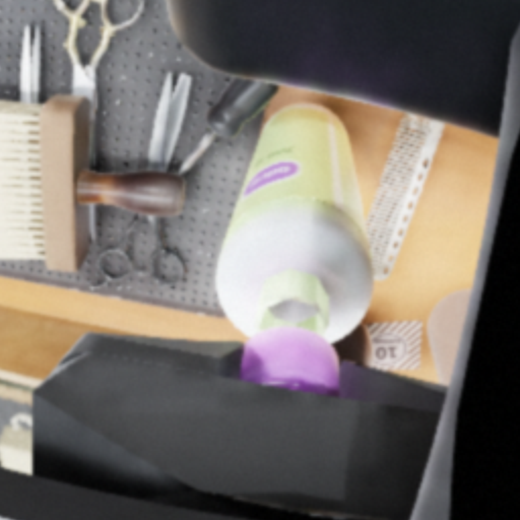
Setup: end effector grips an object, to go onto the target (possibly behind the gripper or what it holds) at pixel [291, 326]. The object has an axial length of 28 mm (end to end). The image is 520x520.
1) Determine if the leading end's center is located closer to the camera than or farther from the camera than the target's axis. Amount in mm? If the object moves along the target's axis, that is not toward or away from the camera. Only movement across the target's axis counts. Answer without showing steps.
0.5 mm farther

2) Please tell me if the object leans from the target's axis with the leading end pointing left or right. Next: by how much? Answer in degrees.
1 degree left

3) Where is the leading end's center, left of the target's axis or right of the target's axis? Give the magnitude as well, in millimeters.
0.1 mm left

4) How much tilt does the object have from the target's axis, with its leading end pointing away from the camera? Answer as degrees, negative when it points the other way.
-7

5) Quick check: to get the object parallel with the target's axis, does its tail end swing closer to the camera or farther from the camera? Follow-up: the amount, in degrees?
7 degrees closer

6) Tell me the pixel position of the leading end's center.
(288,361)

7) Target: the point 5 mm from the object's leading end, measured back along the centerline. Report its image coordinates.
(287,374)

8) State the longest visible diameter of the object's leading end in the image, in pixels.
100

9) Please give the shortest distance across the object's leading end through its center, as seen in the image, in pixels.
69

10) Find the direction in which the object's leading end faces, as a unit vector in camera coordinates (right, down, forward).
[0.06, -0.68, 0.73]

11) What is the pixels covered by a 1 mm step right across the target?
3.4

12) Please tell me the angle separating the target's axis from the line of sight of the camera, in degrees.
36

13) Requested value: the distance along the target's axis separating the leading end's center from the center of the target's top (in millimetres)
15.9

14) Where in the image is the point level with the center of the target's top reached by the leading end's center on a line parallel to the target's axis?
(291,327)

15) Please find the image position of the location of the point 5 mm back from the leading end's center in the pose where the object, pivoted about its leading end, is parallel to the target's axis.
(287,373)
